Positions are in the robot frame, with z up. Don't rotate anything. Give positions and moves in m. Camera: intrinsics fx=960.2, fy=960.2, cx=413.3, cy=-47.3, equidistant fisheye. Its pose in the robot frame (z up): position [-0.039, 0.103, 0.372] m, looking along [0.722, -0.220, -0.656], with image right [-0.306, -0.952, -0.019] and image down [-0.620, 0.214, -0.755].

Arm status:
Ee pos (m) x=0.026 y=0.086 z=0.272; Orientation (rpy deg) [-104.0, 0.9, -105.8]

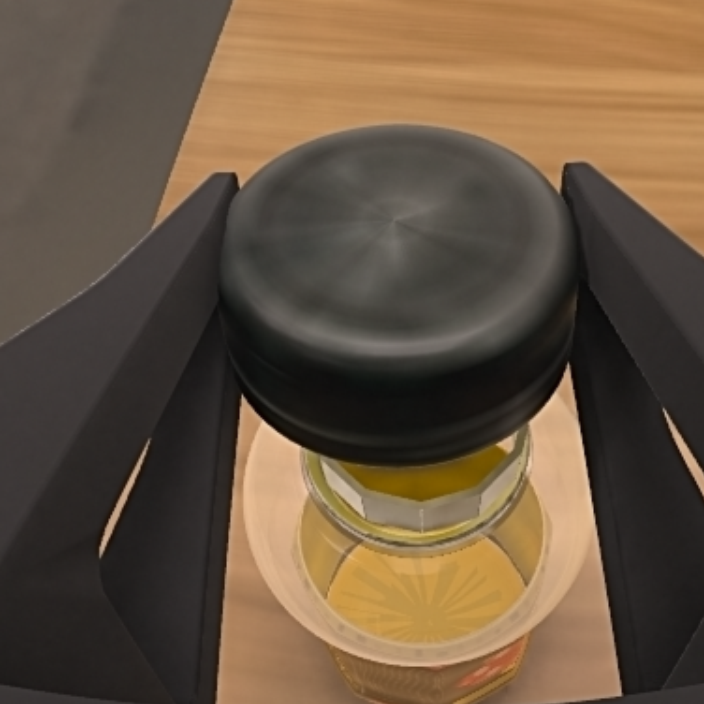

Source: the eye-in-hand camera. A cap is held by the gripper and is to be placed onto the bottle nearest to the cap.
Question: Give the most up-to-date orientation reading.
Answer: [-104.0, 0.9, -105.8]
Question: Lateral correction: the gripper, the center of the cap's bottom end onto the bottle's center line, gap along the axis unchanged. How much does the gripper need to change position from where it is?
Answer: x=0.005 y=-0.004 z=0.000
